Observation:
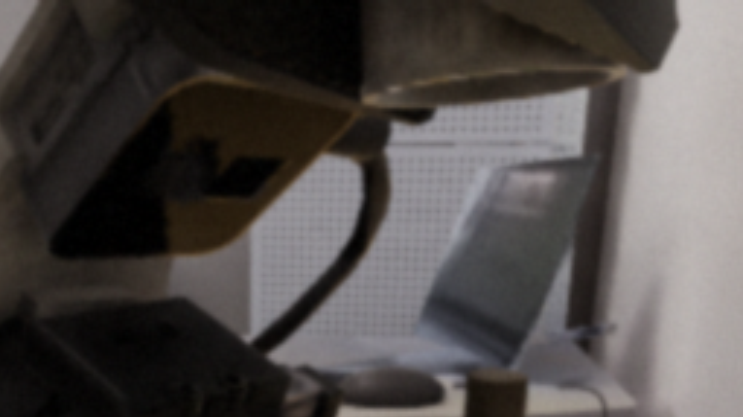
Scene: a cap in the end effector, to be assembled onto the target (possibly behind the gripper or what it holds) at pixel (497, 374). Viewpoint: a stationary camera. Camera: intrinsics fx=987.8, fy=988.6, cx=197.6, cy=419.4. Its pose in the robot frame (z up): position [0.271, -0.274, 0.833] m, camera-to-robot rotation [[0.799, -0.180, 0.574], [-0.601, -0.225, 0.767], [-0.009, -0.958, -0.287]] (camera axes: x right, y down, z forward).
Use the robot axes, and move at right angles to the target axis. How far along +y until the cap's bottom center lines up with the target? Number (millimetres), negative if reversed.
-4.4

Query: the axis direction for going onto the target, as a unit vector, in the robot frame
[0.00, 0.00, -1.00]

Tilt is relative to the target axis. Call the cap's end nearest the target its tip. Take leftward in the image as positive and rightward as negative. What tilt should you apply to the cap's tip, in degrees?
5°

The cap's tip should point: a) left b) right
a

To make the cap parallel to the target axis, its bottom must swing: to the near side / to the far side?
far side

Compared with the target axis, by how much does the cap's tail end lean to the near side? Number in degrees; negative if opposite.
-5

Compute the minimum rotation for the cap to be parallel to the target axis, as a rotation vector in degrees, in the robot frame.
[7, -1, 0]

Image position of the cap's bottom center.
(489, 89)

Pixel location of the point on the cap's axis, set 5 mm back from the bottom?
(488, 42)

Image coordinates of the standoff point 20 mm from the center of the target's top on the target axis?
(511, 198)

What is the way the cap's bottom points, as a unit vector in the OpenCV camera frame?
[0.07, 0.98, 0.18]

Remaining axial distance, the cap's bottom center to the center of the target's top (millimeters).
31.5 mm

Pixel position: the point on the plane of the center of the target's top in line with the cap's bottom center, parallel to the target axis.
(469, 366)
